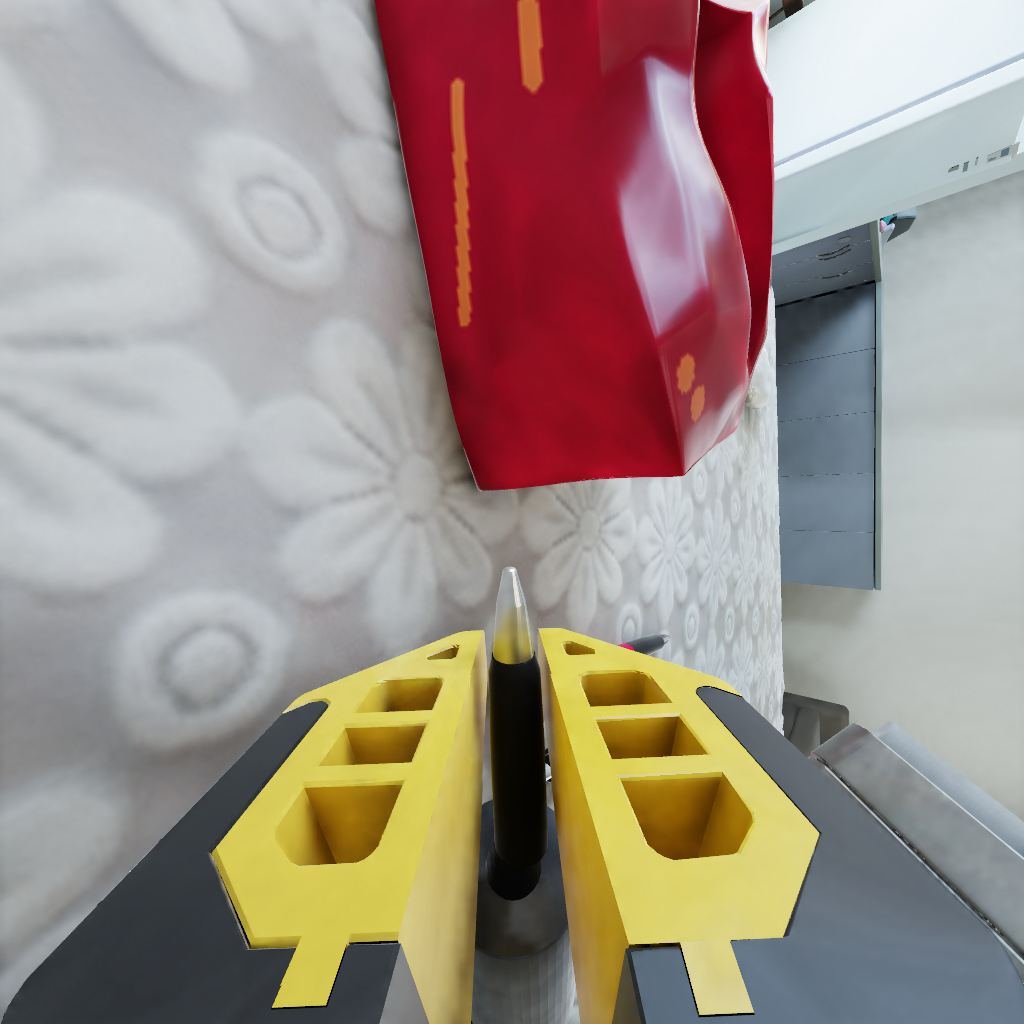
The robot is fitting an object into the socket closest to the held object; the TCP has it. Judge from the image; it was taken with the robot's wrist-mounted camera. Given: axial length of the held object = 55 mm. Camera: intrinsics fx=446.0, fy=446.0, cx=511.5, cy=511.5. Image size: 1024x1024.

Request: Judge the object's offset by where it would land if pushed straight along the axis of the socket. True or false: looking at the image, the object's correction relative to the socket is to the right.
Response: False
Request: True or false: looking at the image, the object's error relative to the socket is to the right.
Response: True
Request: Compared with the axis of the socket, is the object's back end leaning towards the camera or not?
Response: no
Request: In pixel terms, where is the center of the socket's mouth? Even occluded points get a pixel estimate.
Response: [512, 865]
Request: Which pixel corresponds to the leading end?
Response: [520, 841]
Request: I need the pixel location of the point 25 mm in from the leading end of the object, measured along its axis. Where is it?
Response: [515, 726]
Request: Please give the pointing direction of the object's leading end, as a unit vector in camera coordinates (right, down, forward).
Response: [0.04, 0.98, 0.19]
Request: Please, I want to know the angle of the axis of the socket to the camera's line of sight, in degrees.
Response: 24
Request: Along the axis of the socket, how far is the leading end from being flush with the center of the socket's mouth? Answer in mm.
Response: 9.2 mm
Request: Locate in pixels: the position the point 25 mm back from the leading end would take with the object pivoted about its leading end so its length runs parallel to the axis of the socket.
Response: [516, 759]
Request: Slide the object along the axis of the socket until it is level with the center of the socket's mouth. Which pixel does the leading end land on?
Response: [521, 866]
